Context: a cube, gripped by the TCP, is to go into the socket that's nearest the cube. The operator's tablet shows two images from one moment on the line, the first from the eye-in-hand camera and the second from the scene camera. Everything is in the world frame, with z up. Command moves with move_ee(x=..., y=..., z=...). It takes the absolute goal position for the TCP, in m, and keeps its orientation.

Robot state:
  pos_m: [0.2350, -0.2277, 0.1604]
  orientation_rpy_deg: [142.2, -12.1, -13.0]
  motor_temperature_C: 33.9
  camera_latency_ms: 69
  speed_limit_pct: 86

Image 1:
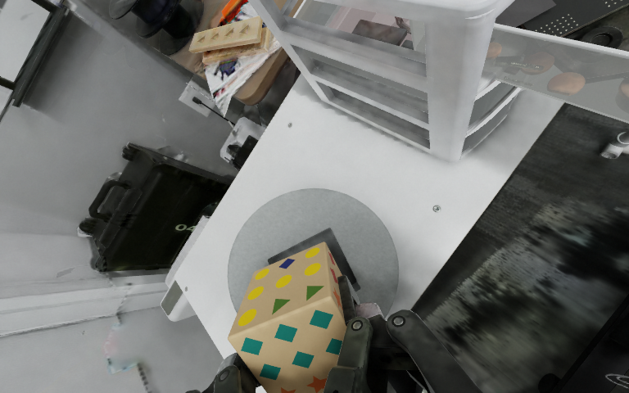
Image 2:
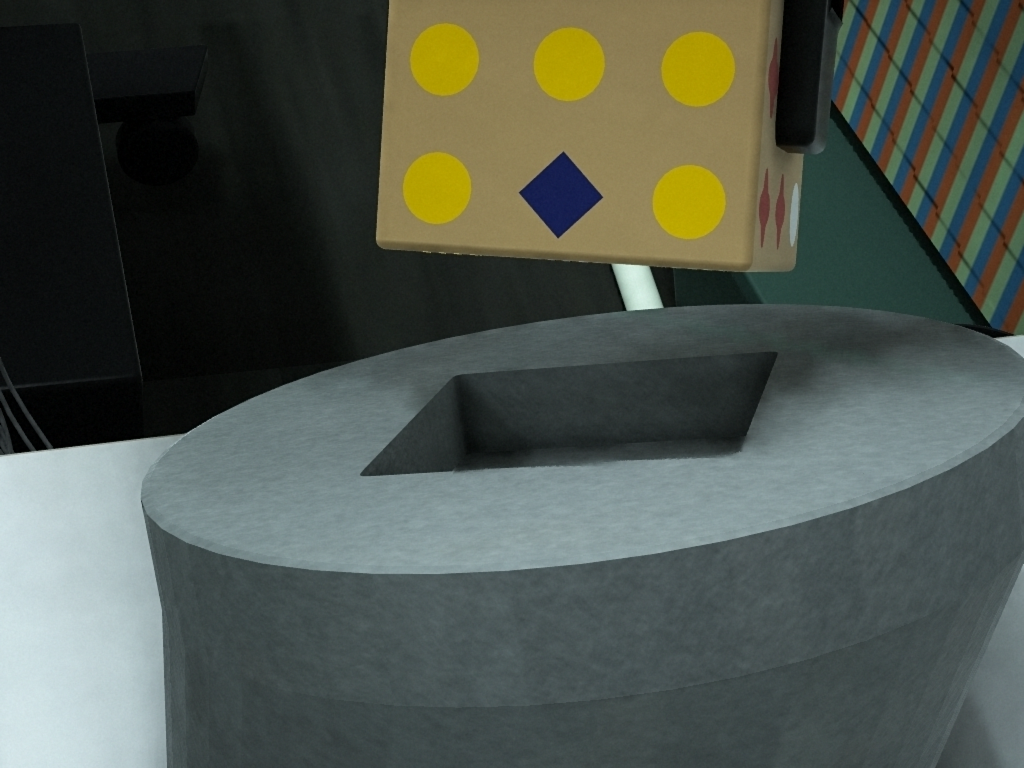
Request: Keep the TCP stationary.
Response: move_ee(x=0.2350, y=-0.2277, z=0.1604)
